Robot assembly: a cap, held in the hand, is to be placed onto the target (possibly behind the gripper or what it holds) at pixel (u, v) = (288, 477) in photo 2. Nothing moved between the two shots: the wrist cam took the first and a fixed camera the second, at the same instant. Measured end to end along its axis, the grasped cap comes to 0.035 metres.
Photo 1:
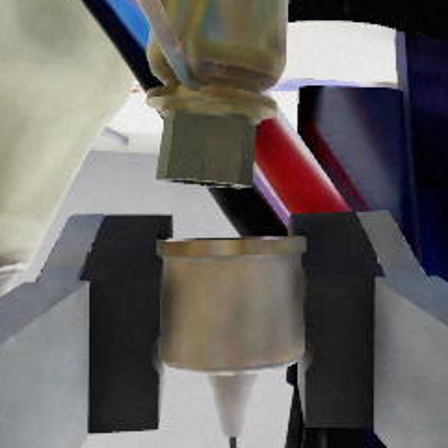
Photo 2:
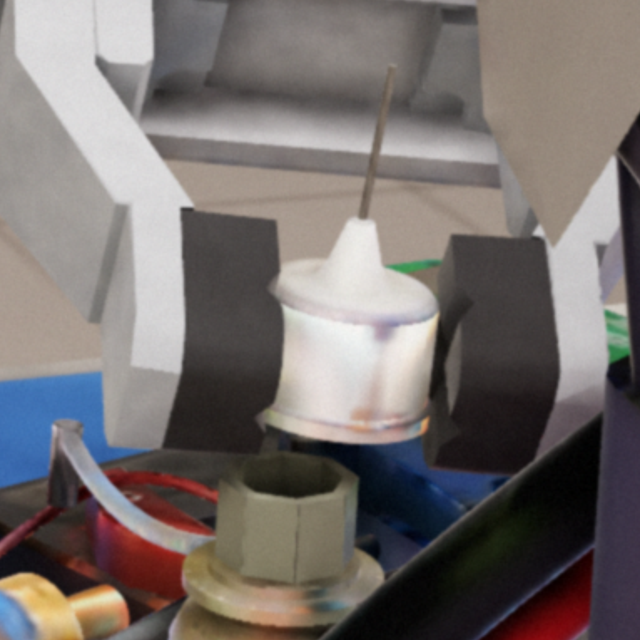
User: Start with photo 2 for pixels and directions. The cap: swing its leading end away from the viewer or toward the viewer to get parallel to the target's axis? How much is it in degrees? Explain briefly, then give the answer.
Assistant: If it were straight, the cap would be seen about 69° from end-on
It's seen about 70° from end-on
Its rear end leans 70 - 69 = 1° away from the viewer, so its leading end points toward the viewer
Answer: away, 1 degree
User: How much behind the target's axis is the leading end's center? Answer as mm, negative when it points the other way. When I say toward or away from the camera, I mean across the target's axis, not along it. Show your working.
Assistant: Photo 2: leading end at (332, 406), target at (288, 477)
Photo 1: leading end at (231, 238), target at (204, 183)
Let g be the gap along the axis, d the offset away from photo 2's camera, and s the offset to the right in photo 2
s ≈ 3.9 mm
In photo 2 it looks 7.2 mm out along the axis: 0.92 g + 0.38 d = 7.2
In photo 1 it looks 6.2 mm out along the axis: 1.0 g - 0.05 d + 0.01 s = 6.2
Solving: g = 6.3 mm, d = 3.6 mm
Answer: 3.6
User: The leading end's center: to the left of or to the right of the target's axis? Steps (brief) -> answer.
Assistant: Leading end at (332, 406), target at (288, 477)
Gap along the axis ≈ 6.4 mm
Pushed straight on, it lands at (329, 466)
Its miss has a component of 39.5 px to the right
Scale that way ≈ 10.17 px/mm
Offset = 39.5 / 10.17 = 3.9 mm
Answer: right
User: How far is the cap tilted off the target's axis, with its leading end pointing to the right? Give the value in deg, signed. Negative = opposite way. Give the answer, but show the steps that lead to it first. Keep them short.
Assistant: Leading end at (332, 406)
30 mm back along its center line: (378, 114)
If it were straight, that would be at (350, 114)
The difference has a component of 27.8 px to the right
At about 10.45 px/mm, that's 27.8 / 10.45 = 2.7 mm
Its rear end leans asin(2.7 / 30) = 5° that way, so its leading end points to the left
Answer: -5
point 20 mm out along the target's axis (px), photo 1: (186, 362)
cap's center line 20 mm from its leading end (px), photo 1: (232, 442)
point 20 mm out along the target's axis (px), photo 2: (299, 285)
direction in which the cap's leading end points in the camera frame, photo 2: [-0.13, 0.92, 0.36]
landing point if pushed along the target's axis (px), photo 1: (235, 185)
